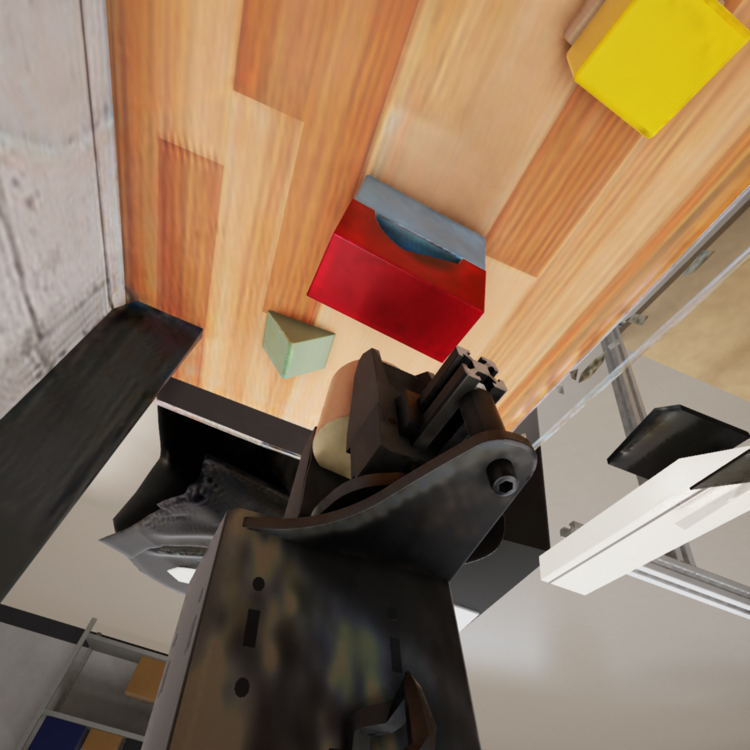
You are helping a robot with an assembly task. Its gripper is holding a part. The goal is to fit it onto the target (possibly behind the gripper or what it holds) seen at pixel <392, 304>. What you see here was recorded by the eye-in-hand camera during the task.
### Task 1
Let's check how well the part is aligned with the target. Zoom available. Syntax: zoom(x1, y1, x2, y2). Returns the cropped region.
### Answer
zoom(170, 90, 540, 460)
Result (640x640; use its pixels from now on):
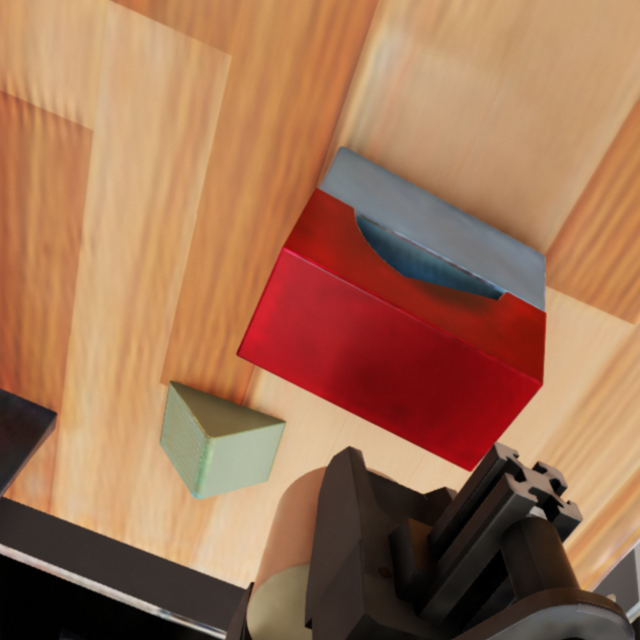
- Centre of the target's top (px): (384, 371)
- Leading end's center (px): (348, 524)
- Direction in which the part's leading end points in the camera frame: [0.10, -0.58, 0.81]
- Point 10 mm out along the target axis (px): (377, 399)
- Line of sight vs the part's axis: 38°
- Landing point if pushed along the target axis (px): (373, 428)
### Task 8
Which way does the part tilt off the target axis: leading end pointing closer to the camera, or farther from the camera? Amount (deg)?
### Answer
9° farther
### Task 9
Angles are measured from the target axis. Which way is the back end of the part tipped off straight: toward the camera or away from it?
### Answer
The back end is tipped toward the camera.
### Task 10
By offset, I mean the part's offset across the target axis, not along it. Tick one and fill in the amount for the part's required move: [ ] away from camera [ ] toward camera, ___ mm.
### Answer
Toward camera, 16 mm
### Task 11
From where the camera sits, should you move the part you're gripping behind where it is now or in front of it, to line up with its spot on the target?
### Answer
In front
